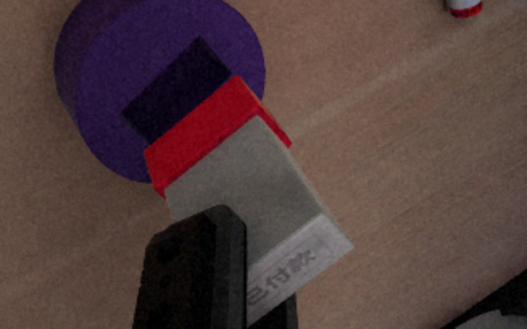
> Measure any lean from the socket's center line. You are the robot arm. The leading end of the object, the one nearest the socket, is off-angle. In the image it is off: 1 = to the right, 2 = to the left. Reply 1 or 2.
1
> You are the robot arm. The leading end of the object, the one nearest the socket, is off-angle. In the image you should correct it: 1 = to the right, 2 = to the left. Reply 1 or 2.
2
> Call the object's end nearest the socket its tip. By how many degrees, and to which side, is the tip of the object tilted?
10° to the right
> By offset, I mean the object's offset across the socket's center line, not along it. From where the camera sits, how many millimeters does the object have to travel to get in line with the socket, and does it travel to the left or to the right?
3.7 mm, to the right
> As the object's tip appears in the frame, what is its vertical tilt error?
Tip tilted up
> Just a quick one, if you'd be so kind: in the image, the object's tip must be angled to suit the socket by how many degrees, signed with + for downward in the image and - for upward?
+5°
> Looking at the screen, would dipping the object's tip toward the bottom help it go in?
Yes
